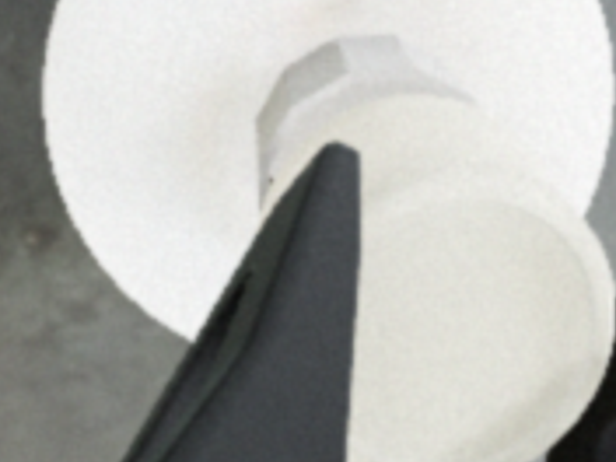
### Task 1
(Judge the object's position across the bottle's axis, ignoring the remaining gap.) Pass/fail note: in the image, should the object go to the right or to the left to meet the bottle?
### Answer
To the left

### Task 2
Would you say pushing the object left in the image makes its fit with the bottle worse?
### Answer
No

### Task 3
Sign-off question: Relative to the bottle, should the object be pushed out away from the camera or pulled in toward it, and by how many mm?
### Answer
In toward the camera, 7.6 mm
